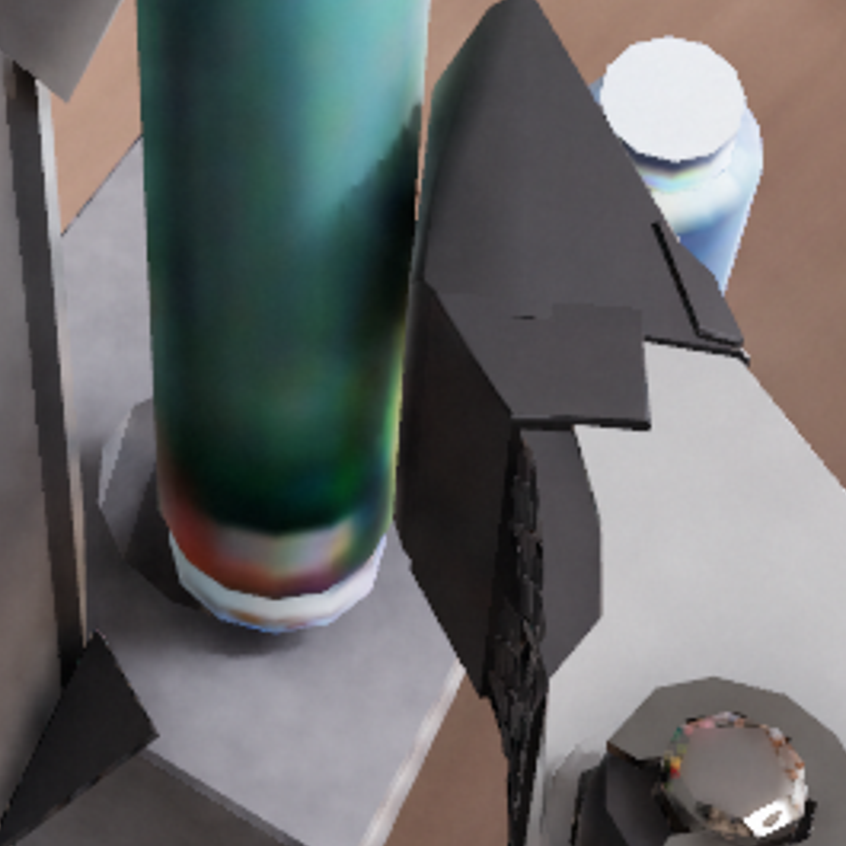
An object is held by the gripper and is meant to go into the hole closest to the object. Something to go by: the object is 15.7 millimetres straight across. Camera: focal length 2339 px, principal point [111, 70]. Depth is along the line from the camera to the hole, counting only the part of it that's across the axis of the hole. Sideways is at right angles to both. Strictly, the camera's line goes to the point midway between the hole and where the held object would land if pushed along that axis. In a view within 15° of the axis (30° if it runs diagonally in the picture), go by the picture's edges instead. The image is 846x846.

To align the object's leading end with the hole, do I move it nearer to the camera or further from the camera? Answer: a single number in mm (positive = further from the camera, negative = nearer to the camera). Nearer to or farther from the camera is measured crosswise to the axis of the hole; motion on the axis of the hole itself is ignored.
+4.3
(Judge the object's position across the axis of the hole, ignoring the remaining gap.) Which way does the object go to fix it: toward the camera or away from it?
Away from the camera, 4.3 mm.
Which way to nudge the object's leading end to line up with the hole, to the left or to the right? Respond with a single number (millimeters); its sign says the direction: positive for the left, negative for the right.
+3.6
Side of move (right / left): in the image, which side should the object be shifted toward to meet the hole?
Left
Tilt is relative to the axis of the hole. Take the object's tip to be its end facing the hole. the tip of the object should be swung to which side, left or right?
left
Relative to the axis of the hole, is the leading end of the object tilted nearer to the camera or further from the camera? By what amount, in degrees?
nearer, 1 degree
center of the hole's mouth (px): [237, 496]
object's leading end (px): [276, 542]
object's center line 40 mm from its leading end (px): [280, 104]
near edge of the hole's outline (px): [189, 610]
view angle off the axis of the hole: 34 degrees
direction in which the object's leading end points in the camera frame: [0.04, 0.74, 0.67]
